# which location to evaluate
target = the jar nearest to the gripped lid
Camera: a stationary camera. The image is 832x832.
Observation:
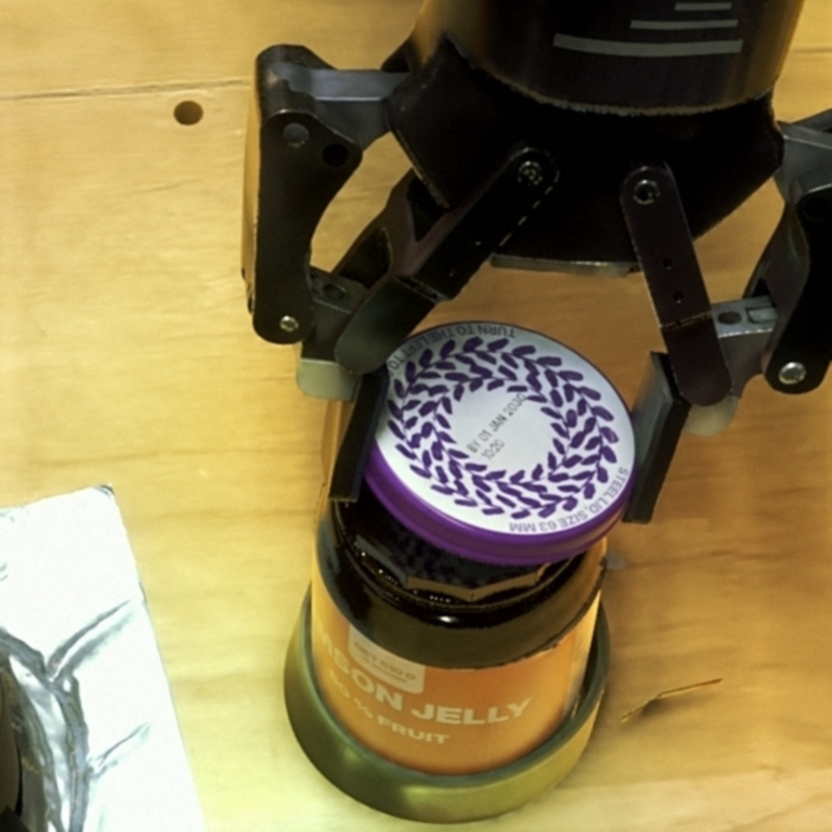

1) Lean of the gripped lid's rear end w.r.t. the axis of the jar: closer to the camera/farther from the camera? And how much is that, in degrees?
Farther, 13.9°
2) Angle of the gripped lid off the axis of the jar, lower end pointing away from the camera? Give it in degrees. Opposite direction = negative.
-13.9
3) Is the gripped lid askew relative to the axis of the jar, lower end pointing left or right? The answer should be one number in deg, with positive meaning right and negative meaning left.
-9.3
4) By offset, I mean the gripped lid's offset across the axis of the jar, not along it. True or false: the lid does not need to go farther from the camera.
False
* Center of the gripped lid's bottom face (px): x=493, y=451
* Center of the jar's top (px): x=466, y=472
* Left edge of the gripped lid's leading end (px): x=352, y=421
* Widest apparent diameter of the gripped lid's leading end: 289 px
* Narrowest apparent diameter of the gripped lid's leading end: 215 px
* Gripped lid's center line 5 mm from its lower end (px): x=498, y=437
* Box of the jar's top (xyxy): [339, 360, 593, 588]
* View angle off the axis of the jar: 26.4°
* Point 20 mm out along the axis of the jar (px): x=470, y=433
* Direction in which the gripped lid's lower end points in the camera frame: [-0.21, 0.63, 0.75]
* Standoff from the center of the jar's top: 15 mm
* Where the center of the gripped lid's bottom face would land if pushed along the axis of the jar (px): x=490, y=479
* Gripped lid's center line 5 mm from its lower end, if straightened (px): x=494, y=441
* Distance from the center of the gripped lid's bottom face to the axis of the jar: 6 mm
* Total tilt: 16.7°
